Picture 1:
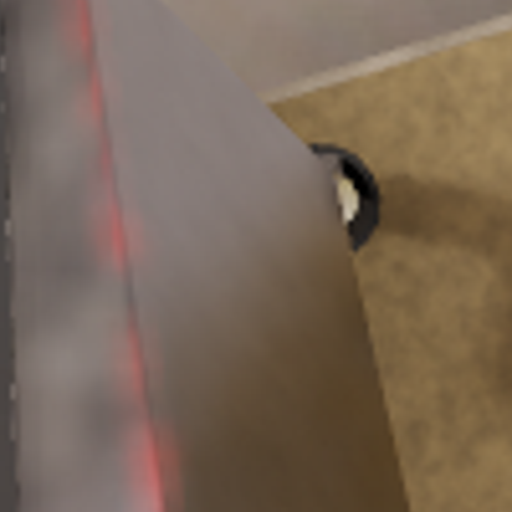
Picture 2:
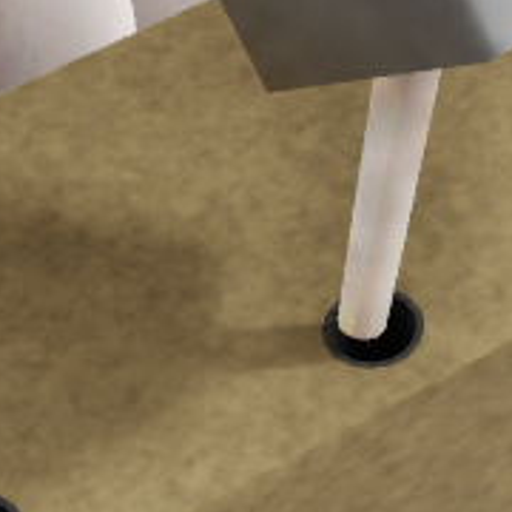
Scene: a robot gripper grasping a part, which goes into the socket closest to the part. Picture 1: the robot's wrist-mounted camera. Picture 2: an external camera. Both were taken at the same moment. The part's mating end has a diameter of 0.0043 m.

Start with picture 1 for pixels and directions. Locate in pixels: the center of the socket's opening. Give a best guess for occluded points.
(321, 203)
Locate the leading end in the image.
(331, 199)
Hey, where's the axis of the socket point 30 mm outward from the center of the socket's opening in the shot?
(233, 266)
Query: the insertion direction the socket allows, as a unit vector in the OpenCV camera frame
[0.20, -0.03, 0.98]
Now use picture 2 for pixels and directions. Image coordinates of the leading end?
(362, 323)
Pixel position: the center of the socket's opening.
(373, 327)
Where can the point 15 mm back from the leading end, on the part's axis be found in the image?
(390, 147)
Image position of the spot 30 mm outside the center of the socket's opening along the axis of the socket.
(334, 15)
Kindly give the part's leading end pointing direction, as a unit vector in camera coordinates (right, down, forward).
[-0.19, 0.75, 0.64]
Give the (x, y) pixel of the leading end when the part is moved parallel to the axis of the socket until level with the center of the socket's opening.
(363, 334)
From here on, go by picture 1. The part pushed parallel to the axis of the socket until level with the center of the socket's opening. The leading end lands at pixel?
(334, 197)
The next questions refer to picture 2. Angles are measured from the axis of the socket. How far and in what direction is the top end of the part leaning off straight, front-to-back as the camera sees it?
10° away from the camera
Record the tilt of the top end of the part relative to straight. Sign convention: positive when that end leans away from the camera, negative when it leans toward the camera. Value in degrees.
10°
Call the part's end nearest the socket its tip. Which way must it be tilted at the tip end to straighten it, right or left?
right
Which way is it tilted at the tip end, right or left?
left
